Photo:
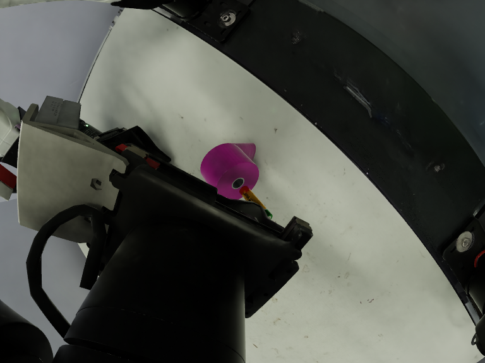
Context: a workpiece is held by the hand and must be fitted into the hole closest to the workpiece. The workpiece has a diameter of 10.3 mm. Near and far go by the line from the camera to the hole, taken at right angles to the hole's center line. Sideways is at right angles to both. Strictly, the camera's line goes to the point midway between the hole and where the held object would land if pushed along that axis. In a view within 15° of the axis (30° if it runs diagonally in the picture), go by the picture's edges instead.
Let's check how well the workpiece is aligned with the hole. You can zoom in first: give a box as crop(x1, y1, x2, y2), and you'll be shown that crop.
crop(210, 140, 310, 240)
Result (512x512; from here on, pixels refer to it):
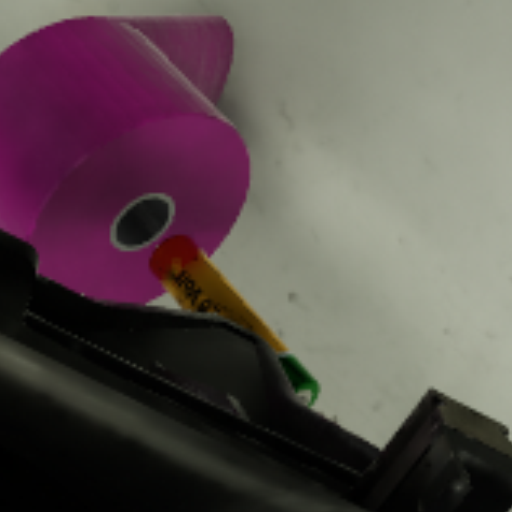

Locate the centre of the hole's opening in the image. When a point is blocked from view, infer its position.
(142, 222)

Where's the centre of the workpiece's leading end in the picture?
(170, 254)

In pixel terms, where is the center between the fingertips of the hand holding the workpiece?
(181, 326)

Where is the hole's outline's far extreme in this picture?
(154, 236)

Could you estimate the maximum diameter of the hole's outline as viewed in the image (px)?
62

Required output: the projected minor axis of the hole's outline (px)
37

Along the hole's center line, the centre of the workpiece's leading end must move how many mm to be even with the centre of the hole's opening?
10.2 mm

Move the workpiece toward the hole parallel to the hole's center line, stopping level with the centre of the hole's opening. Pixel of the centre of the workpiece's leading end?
(143, 221)

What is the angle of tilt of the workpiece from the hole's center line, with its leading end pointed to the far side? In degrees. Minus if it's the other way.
3.2

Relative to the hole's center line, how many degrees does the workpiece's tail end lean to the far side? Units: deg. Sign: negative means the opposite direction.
-3.2
